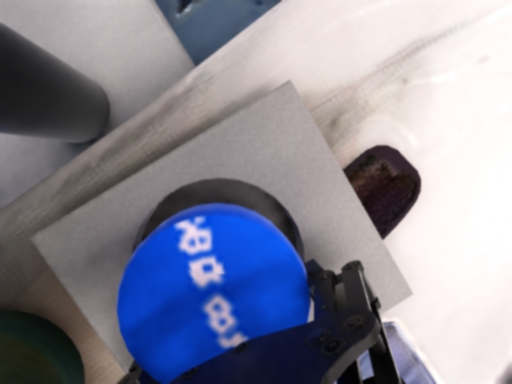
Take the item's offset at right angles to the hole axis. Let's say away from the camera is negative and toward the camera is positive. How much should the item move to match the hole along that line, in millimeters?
+8 mm
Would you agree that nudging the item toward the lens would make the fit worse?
No
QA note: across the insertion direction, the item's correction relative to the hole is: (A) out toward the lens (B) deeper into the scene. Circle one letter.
A
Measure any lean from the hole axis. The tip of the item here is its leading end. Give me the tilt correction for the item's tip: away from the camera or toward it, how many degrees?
Away from the camera, 2.1°
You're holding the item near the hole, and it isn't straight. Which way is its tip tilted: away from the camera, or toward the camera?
toward
